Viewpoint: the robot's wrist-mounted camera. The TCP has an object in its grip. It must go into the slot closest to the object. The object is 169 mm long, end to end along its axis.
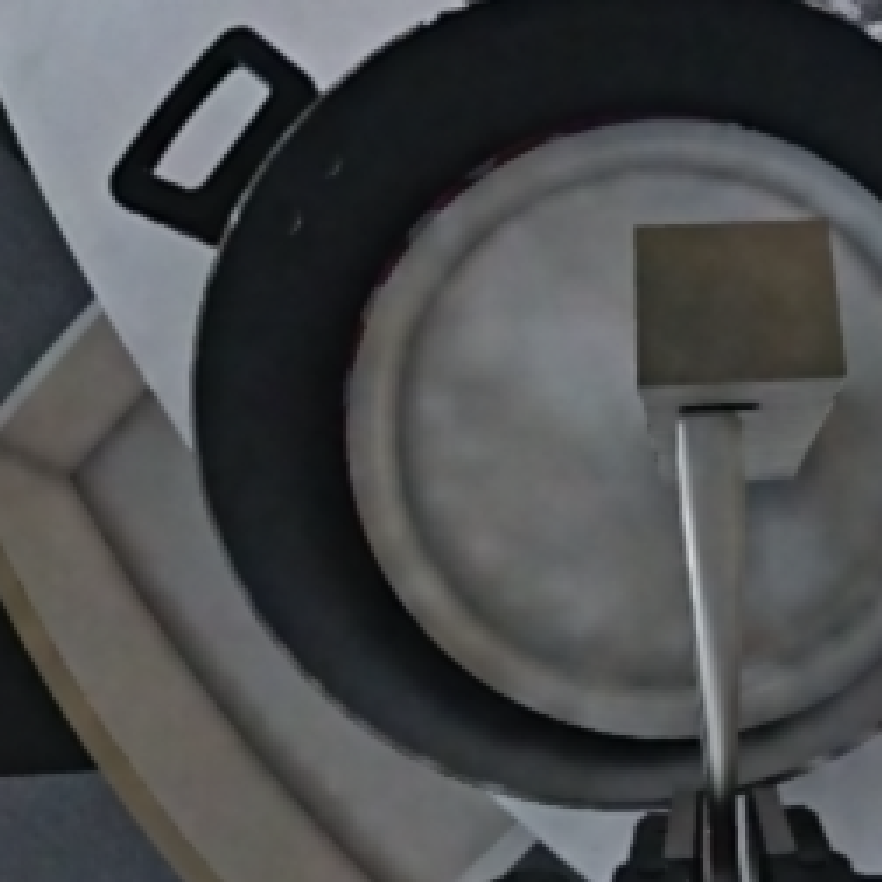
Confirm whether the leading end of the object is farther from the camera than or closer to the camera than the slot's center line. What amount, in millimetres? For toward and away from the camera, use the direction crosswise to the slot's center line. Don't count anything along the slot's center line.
Unclear from this view: probably between 7.0 mm closer and 5.0 mm farther. I'd look again from closer, or from another side.
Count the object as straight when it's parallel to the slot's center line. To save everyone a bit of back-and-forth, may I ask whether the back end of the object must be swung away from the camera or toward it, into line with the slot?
Toward
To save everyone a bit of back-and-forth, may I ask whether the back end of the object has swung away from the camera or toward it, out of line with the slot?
Away
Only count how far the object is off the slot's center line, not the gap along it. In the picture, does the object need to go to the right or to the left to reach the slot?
It needs to go to the right.
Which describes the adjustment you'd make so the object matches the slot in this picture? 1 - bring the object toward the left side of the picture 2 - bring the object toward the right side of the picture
2
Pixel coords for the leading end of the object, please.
(708, 410)
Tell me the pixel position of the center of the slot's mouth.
(719, 407)
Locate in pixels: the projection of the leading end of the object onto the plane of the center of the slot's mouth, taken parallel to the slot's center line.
(708, 401)
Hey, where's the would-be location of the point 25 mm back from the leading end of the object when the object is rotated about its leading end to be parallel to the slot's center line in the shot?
(715, 528)
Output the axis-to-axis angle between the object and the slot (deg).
8
